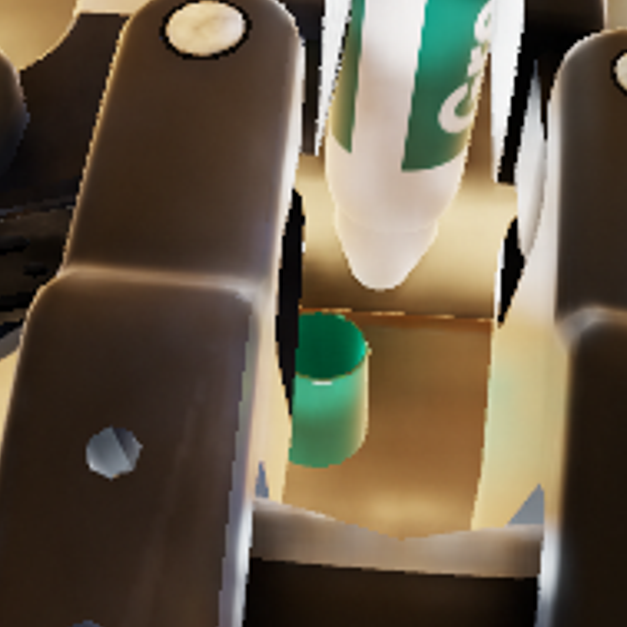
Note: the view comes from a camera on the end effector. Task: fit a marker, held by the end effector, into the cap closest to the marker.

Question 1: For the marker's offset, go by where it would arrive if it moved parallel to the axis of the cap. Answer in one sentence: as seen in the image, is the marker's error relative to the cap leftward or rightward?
Its error is rightward.

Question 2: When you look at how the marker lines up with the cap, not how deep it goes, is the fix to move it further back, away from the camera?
Yes

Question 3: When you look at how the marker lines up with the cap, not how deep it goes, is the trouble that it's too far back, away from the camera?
No

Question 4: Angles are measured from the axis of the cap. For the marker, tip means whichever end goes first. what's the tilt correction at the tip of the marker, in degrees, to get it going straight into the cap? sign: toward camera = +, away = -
+6°

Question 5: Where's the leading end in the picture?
(379, 268)

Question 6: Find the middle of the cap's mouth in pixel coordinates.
(320, 345)

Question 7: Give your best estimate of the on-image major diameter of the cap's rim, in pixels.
87

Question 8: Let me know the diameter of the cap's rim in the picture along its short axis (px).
65

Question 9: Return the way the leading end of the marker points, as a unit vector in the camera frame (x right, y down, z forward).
[-0.07, 0.61, 0.79]

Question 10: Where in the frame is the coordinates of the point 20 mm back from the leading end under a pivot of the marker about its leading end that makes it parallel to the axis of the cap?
(393, 160)
